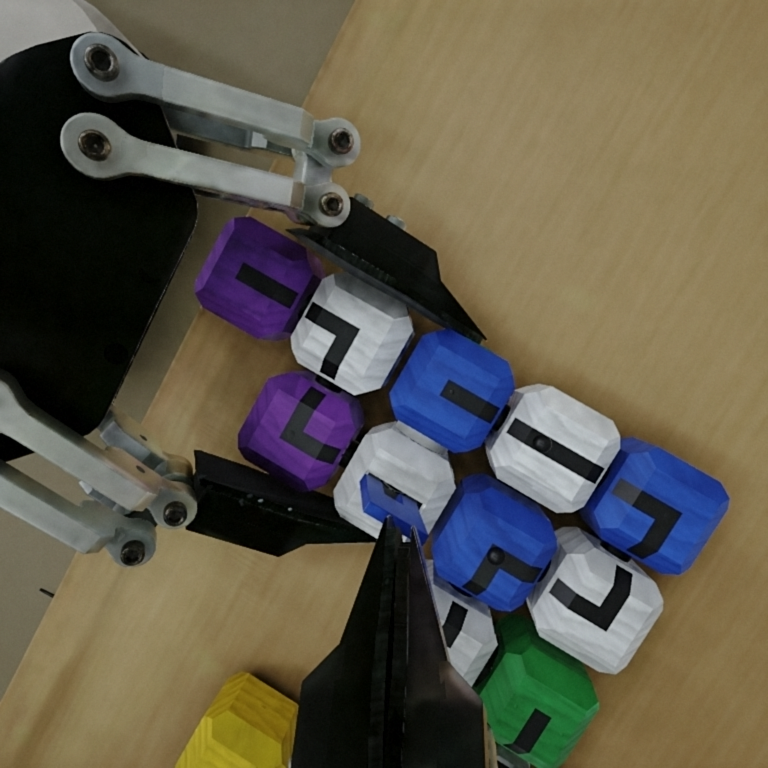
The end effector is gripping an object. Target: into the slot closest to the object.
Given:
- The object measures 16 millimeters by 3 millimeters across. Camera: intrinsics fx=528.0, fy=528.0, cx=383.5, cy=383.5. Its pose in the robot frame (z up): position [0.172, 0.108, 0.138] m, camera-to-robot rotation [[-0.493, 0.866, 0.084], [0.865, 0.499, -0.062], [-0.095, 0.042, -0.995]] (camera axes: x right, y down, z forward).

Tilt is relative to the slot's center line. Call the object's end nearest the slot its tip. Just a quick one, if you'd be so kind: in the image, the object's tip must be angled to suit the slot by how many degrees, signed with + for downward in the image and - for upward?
+6°
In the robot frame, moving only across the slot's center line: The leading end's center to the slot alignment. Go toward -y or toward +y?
+y
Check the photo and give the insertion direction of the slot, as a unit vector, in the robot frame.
[0.00, 0.00, -1.00]
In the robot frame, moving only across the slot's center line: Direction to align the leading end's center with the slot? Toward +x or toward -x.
+x
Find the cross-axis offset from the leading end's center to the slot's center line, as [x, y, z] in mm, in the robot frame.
[1.7, 2.1, 0.0]
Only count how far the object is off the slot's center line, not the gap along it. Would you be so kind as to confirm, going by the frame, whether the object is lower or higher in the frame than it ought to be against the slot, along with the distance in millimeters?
Higher, 2.5 mm
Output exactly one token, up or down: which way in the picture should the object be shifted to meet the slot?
down
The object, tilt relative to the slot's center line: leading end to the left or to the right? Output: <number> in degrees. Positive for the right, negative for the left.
-10
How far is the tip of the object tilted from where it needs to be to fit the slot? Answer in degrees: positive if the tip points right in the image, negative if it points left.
-10°
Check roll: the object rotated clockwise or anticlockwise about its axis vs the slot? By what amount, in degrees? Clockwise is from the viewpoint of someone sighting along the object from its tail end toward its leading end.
clockwise, 3 degrees
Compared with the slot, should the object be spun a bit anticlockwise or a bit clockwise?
anticlockwise
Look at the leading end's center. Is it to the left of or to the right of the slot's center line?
left
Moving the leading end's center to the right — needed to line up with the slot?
yes
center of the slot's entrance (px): (392, 494)
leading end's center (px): (387, 489)
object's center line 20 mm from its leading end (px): (395, 520)
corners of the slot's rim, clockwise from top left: (368, 472), (422, 504), (415, 516), (361, 484)
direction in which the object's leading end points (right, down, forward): [-0.08, -0.15, 0.98]
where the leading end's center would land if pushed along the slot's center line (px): (388, 485)
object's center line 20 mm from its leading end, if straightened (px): (379, 510)
